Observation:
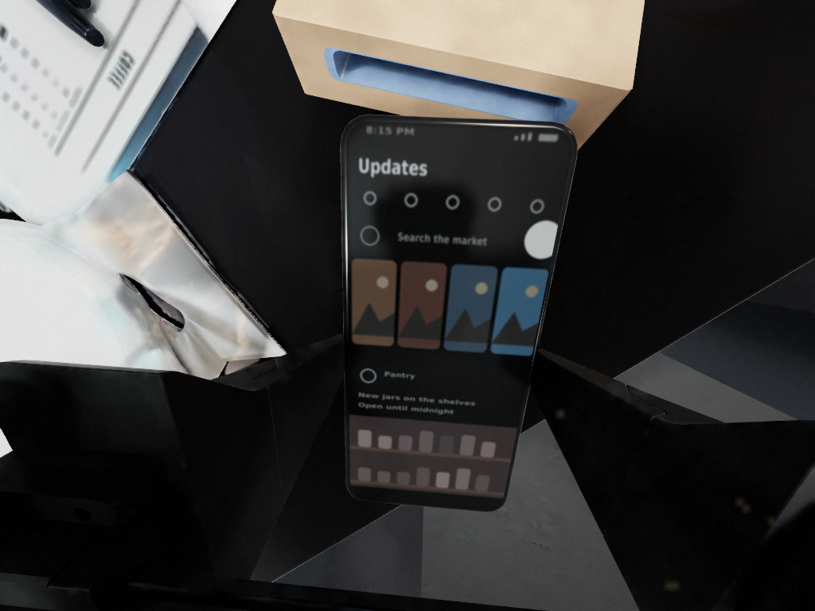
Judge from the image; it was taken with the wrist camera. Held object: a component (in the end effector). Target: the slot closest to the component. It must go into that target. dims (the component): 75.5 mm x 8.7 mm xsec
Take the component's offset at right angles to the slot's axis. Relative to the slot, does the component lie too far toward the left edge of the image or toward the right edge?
It lies too far toward the right edge.
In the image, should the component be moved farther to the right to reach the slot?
No
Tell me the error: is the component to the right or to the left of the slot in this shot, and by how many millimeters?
To the right, 6.1 millimeters
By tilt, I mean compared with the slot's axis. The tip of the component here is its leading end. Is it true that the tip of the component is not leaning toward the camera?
No
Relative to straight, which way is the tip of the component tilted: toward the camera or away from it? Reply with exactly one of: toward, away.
toward
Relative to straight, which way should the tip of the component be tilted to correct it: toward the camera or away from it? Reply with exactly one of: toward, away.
away
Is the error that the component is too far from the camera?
No
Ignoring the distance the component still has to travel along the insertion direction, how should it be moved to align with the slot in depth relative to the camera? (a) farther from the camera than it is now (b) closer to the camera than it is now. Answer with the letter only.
a
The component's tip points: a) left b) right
a
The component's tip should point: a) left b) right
b
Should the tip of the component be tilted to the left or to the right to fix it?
The tip should be tilted to the right.
